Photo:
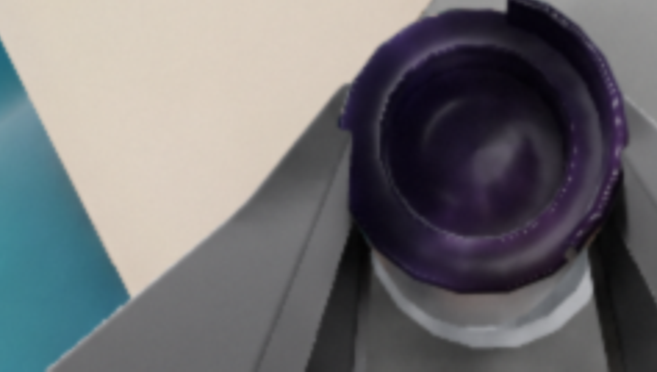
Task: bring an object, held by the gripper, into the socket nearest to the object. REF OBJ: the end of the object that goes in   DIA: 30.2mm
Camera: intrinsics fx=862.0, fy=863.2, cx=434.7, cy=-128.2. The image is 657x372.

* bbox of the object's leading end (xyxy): [372, 112, 575, 327]
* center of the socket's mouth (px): (488, 207)
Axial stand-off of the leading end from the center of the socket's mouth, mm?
Hard to tell from nearly end-on: about 5 to 21 mm. A look from the side would settle it.
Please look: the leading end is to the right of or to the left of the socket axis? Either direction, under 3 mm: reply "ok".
ok
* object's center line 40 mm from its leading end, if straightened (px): (465, 116)
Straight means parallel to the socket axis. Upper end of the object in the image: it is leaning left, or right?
right
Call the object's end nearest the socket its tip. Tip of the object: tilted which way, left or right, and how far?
2° to the left
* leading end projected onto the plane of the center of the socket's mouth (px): (474, 230)
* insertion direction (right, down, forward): [0.06, 0.59, 0.81]
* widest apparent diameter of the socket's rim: 231 px
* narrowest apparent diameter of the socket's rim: 220 px
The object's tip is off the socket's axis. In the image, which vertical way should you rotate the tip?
Down
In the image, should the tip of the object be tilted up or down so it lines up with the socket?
down
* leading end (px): (473, 213)
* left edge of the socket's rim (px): (377, 208)
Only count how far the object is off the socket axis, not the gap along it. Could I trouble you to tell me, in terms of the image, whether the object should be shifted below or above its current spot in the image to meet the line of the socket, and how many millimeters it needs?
Above, 3.5 mm
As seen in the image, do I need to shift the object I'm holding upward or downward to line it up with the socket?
upward
